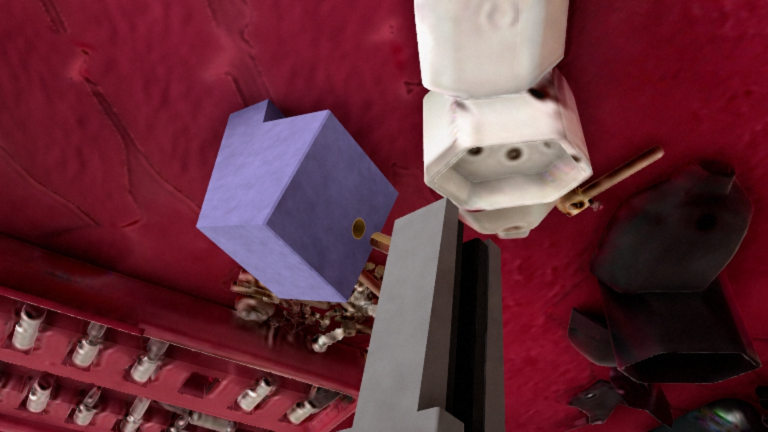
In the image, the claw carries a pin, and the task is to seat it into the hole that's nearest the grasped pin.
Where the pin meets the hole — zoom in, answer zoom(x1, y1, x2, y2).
zoom(330, 190, 430, 290)
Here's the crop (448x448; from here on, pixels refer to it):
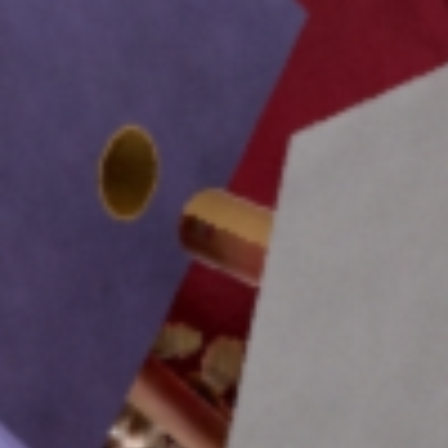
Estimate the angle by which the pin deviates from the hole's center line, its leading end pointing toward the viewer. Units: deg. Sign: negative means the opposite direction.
-13.2
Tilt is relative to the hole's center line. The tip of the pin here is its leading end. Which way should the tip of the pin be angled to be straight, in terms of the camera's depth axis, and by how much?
Toward the camera, 13.2°
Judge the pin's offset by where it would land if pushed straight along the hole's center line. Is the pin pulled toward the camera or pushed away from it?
pulled
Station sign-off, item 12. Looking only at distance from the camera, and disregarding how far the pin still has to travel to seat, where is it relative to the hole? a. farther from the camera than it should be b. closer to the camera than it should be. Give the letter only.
b
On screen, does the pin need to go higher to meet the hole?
Yes
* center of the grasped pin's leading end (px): (197, 218)
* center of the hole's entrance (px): (128, 173)
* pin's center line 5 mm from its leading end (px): (252, 245)
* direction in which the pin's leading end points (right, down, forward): [-0.57, -0.24, 0.79]
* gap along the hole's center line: 6.9 mm
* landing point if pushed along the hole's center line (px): (100, 220)
